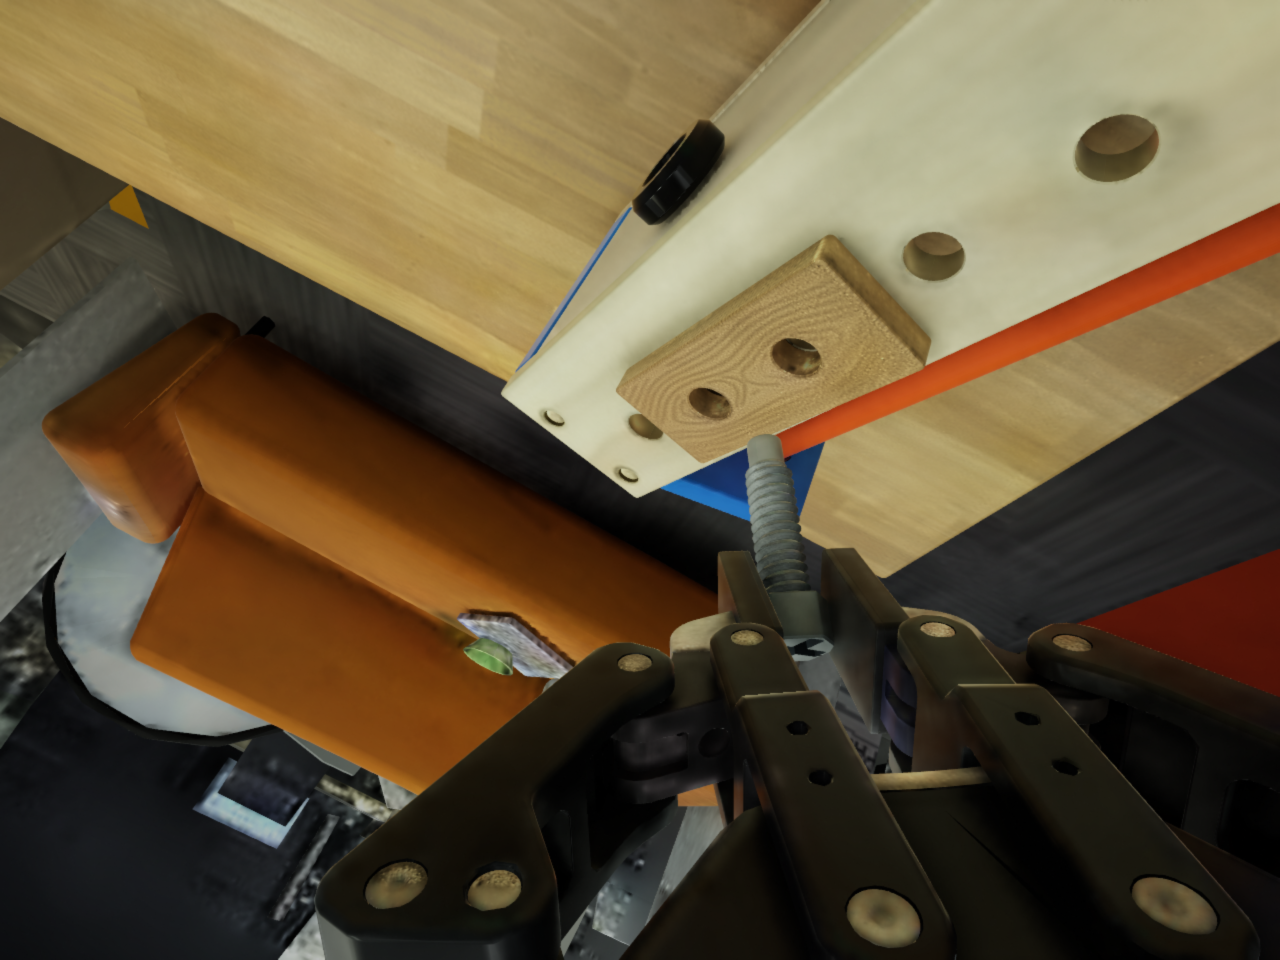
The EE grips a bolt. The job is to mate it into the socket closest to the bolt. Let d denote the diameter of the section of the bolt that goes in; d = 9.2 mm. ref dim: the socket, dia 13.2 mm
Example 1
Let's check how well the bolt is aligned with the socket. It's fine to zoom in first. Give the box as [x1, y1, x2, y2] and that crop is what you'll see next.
[620, 270, 950, 600]
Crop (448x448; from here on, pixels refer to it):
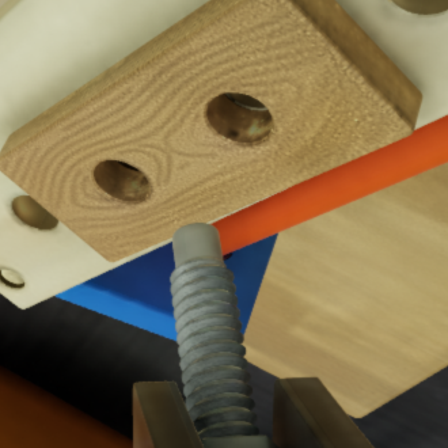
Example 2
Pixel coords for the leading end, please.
(195, 234)
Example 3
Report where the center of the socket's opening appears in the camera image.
(238, 119)
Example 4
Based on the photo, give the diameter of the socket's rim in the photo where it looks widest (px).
68 px
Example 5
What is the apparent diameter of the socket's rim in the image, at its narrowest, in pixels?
48 px
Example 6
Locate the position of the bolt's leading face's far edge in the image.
(189, 246)
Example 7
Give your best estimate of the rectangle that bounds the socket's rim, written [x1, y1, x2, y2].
[205, 94, 272, 144]
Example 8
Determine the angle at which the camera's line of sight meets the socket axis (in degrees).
46 degrees
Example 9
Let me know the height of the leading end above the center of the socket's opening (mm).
29.6 mm
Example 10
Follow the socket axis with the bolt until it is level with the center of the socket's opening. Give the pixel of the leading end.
(239, 121)
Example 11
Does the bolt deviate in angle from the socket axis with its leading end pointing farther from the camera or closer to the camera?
closer
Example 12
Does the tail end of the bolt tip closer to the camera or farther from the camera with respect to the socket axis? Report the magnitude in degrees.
farther, 2 degrees
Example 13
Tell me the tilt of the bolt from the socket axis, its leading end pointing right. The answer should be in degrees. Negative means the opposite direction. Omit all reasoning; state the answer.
-25
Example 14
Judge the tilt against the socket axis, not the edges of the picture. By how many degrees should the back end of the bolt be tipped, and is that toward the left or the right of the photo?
25°, toward the left.
